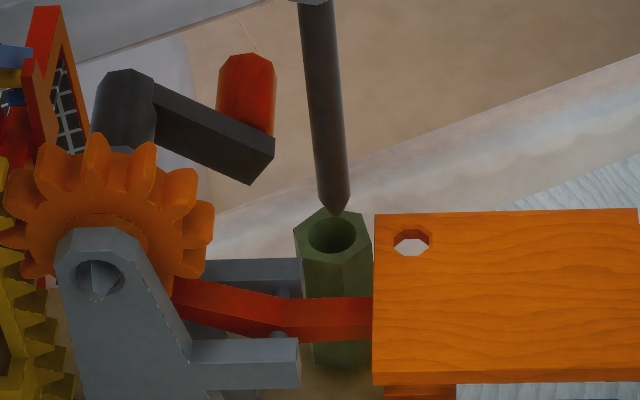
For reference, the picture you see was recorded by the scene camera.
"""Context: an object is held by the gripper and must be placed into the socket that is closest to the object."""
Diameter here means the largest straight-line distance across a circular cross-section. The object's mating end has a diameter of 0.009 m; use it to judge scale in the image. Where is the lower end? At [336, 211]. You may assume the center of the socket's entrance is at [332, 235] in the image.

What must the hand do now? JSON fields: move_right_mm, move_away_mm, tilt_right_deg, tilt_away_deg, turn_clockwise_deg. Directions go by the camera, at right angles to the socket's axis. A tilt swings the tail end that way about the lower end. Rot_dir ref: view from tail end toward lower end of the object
{"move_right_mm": -1.8, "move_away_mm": 4.3, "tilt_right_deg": 0, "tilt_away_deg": 0, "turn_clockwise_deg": 0}
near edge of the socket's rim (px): [333, 253]
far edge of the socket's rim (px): [330, 217]
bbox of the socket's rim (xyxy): [307, 217, 356, 253]
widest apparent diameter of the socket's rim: 49 px
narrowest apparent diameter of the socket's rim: 36 px
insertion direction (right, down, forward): [0.08, 0.68, 0.73]
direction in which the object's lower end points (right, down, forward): [0.07, 0.69, 0.72]
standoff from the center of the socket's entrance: 0.014 m
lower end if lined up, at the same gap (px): [328, 200]
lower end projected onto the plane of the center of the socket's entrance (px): [339, 245]
